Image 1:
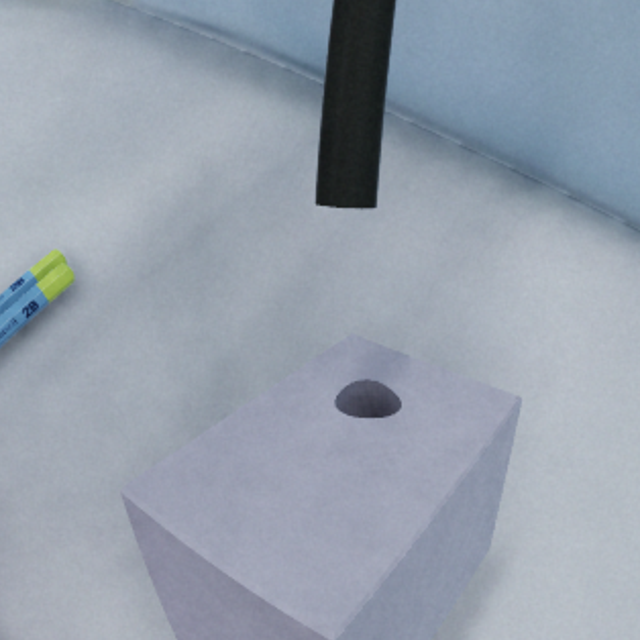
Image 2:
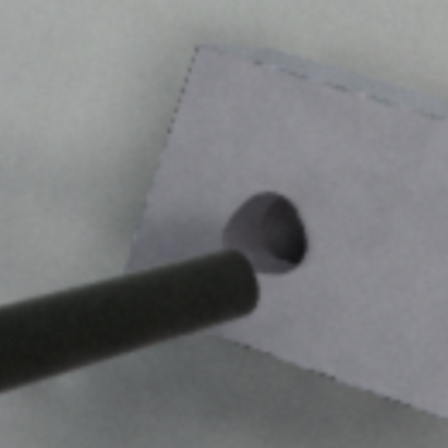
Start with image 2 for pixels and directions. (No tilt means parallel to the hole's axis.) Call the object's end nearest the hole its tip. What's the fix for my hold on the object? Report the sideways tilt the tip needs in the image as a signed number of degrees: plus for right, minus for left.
-9.7°
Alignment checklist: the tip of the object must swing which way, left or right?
left
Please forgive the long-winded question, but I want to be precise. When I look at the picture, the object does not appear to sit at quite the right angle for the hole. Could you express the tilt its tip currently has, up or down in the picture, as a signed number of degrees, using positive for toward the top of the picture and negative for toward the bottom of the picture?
+3.3°
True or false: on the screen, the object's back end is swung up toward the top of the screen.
False
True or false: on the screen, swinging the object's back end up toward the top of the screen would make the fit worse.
False
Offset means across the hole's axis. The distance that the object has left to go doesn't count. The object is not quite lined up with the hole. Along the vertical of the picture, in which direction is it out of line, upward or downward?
Downward
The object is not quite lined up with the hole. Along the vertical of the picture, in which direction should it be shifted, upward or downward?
Upward
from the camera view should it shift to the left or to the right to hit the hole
to the left
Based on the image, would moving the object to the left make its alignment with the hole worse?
No
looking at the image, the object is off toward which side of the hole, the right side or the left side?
the right side
